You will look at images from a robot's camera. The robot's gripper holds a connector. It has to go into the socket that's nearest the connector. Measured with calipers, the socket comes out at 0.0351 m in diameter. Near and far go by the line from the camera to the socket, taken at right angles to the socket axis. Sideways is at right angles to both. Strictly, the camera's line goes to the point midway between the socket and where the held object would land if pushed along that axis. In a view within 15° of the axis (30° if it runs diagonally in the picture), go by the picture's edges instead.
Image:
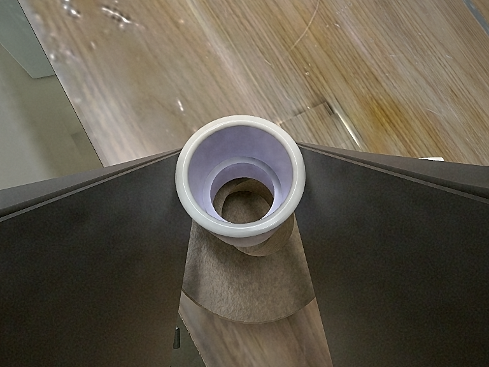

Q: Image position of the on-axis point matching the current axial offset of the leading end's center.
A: (262, 215)
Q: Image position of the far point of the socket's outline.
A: (290, 202)
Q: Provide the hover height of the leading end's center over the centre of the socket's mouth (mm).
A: 4.5 mm
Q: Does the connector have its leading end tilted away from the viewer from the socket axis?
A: Yes
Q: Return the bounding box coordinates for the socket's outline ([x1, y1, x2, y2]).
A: [221, 179, 294, 255]
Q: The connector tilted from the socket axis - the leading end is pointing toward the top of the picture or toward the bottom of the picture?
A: Down
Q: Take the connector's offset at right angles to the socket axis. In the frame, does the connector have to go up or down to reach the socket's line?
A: It has to go down in the frame.
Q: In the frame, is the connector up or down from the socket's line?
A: It's up from the line in the frame.
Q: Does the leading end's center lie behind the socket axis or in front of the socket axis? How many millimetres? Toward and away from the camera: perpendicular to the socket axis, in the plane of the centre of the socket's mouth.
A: In front, 6.4 mm
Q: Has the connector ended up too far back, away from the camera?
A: No
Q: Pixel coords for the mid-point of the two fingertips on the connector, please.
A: (237, 154)
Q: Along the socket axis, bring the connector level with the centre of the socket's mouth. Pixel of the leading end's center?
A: (241, 208)
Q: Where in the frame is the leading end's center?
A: (243, 207)
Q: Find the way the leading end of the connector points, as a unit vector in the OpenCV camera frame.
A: [0.02, 0.31, 0.95]
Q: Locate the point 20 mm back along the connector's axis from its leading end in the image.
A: (242, 194)
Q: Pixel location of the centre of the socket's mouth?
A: (259, 216)
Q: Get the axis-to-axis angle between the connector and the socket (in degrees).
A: 16°
